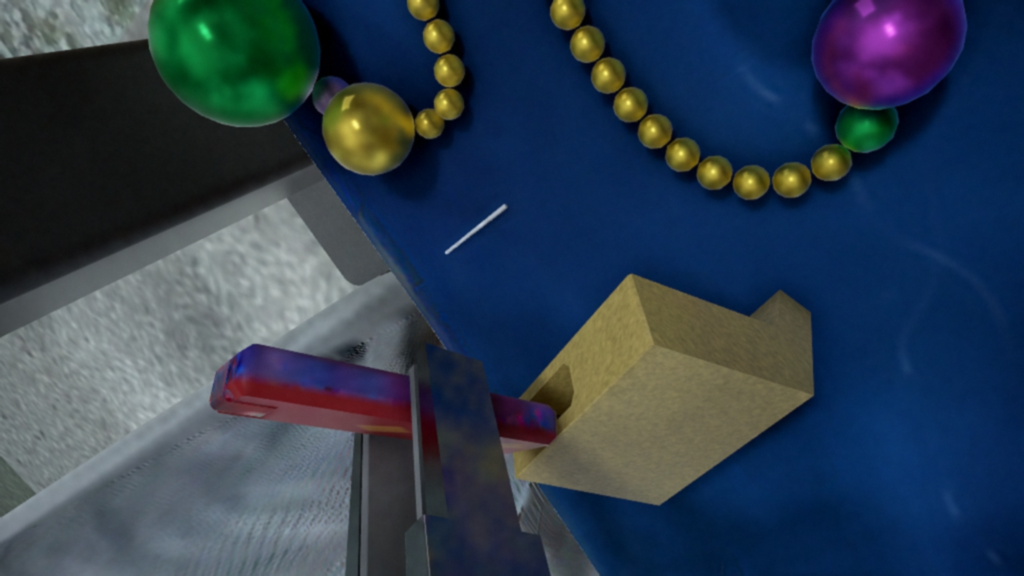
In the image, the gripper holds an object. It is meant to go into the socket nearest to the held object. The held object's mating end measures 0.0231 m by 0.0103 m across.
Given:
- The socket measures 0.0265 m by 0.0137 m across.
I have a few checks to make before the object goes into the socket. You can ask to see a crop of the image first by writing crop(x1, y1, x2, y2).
crop(190, 136, 630, 576)
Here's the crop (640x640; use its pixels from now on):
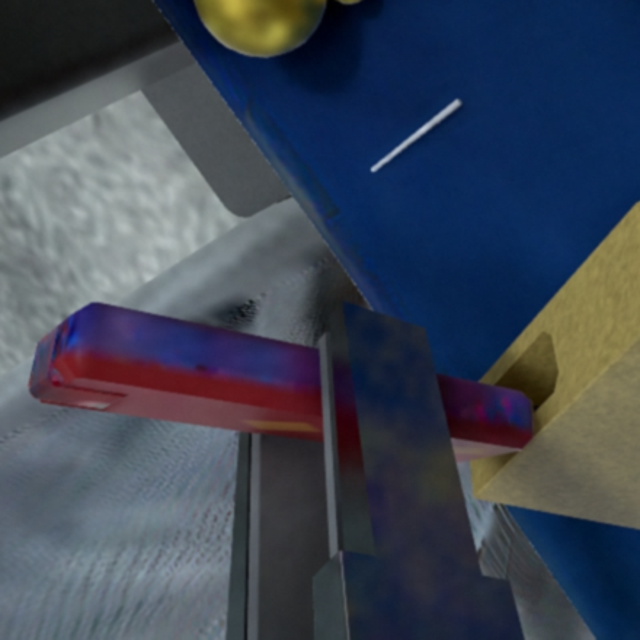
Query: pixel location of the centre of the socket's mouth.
(518, 392)
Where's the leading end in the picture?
(498, 429)
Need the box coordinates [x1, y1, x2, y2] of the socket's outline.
[481, 324, 561, 459]
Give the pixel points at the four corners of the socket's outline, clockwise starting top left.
(549, 324), (561, 385), (487, 459), (481, 399)
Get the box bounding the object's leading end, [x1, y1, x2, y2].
[462, 394, 538, 462]
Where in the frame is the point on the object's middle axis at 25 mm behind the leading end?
(386, 410)
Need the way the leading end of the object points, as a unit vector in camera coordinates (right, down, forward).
[0.79, 0.27, 0.55]
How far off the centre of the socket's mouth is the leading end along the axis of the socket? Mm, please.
2.3 mm
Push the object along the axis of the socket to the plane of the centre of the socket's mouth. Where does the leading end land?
(509, 432)
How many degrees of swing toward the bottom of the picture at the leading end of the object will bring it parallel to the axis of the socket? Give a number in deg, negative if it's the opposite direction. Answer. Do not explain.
1.8
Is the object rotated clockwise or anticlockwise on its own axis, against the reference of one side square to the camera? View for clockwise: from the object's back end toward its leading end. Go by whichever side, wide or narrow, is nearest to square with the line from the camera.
anticlockwise
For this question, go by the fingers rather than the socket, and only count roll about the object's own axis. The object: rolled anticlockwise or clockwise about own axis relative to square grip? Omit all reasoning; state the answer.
clockwise
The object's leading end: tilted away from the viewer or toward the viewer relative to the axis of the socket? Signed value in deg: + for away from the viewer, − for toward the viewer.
10.8
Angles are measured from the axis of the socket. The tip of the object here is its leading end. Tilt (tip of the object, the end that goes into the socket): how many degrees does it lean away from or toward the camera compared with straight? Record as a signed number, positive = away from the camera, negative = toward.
10.8°
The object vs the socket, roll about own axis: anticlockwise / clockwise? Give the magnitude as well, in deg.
20.5° clockwise
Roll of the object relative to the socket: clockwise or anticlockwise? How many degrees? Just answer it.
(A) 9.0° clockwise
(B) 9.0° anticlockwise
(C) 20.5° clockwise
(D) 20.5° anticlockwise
C
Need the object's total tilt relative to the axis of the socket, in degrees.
10.9
